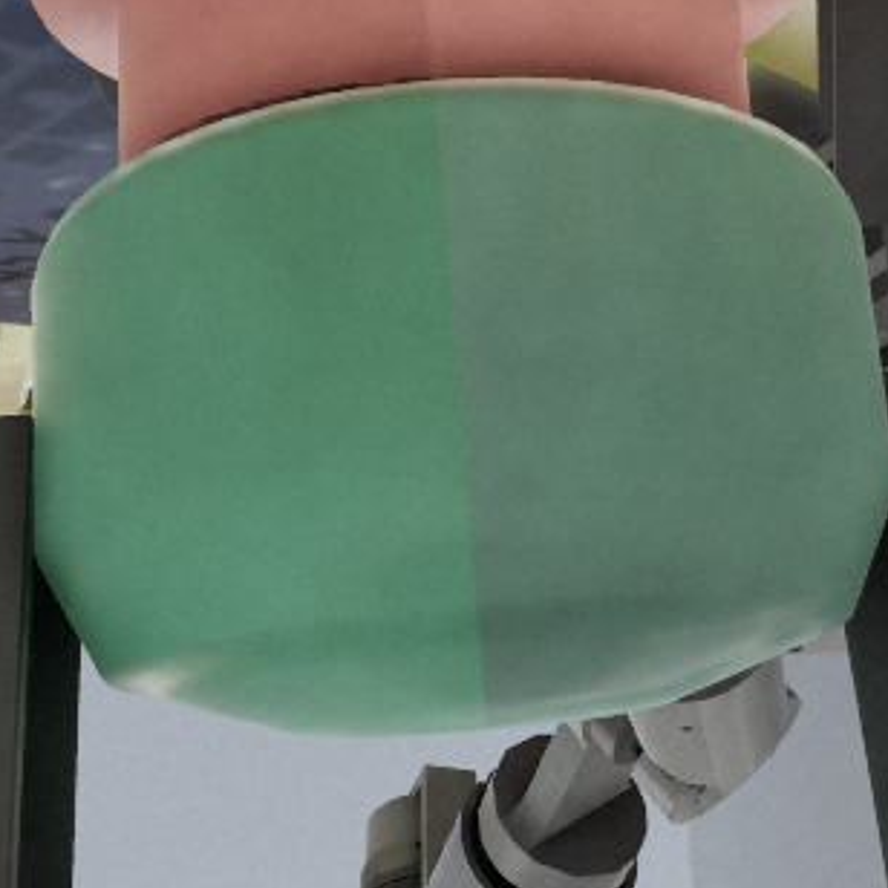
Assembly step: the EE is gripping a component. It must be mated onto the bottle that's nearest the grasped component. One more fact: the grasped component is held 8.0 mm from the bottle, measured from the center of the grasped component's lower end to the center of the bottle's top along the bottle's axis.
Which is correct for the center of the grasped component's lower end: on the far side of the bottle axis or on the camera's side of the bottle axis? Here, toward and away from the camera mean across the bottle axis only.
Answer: far side

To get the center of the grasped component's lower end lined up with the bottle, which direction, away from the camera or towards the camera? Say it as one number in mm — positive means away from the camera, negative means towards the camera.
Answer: -2.9

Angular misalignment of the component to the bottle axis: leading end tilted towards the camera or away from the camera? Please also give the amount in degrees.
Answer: away, 10°

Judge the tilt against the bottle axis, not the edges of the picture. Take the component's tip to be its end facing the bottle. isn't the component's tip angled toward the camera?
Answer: no

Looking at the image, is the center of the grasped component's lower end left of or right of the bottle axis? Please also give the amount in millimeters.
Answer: right, 0.5 mm

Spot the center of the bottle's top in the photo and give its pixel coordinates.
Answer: (440, 184)

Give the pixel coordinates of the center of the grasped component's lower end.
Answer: (451, 275)

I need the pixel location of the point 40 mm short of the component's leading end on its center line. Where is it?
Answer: (486, 717)

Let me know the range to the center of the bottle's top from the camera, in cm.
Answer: 12.6 cm

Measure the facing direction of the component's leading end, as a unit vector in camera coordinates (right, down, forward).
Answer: [-0.08, -0.93, 0.35]

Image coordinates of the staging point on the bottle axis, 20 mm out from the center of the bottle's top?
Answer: (453, 398)

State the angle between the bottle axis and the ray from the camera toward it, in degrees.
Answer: 73°

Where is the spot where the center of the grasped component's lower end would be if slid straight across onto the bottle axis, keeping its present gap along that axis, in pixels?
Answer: (445, 268)

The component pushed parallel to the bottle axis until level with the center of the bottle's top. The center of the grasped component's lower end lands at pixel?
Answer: (446, 193)
